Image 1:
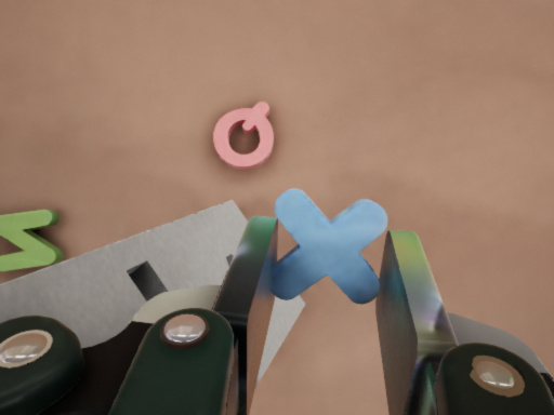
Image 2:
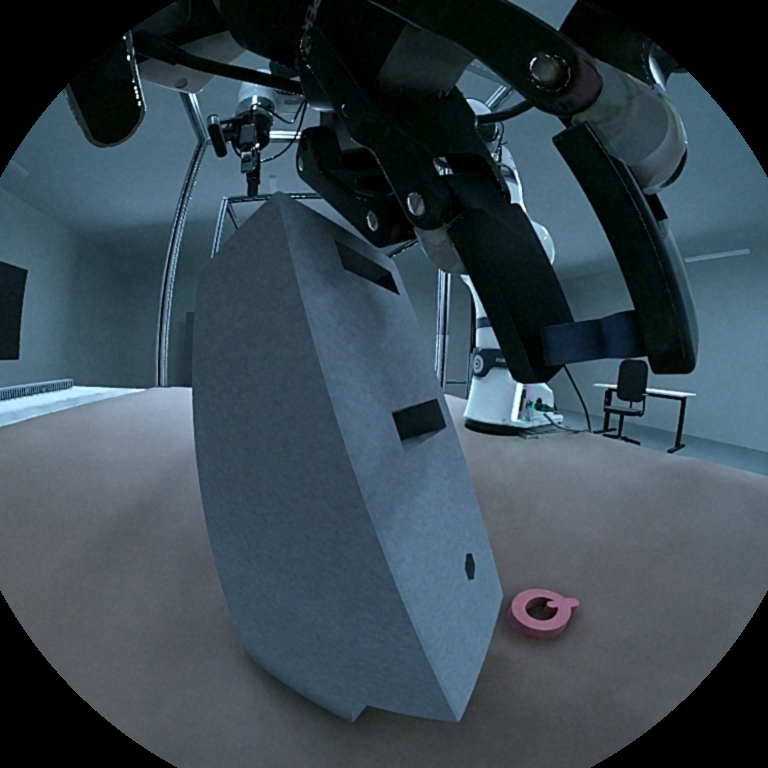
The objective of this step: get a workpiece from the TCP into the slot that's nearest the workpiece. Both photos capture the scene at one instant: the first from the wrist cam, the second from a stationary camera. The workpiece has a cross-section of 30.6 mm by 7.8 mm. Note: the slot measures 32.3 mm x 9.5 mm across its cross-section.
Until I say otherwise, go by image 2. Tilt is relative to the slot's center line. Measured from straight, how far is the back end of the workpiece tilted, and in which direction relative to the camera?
6°, away from the camera
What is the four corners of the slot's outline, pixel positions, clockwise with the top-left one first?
(391, 411), (437, 398), (446, 427), (404, 453)
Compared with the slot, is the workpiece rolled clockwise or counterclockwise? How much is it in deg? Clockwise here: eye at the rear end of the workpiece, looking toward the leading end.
4° counterclockwise
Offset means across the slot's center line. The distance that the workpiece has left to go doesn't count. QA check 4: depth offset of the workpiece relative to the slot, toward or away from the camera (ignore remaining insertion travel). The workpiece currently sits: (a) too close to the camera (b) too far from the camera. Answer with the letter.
a
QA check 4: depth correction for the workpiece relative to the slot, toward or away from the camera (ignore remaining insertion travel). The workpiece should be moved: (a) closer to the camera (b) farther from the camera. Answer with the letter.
b
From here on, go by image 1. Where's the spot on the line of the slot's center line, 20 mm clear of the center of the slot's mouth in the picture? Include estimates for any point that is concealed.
(221, 277)
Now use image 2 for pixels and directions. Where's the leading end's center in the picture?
(542, 347)
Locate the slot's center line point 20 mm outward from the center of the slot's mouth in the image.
(496, 396)
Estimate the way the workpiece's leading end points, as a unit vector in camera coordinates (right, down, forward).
[-0.92, 0.13, 0.37]
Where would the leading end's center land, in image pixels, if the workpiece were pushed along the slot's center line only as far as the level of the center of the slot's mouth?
(402, 399)
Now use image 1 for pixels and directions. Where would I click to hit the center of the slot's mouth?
(169, 313)
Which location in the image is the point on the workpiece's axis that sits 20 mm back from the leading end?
(339, 232)
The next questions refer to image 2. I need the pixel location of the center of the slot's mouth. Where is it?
(424, 420)
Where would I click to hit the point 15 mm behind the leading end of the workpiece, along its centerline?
(607, 337)
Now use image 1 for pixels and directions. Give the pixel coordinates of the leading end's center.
(274, 288)
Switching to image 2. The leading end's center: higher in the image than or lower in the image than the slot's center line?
higher
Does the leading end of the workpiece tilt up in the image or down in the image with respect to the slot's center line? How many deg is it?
12° up
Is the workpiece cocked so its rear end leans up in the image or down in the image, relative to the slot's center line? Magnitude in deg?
12° down
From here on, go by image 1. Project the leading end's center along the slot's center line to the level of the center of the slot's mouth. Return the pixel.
(174, 352)
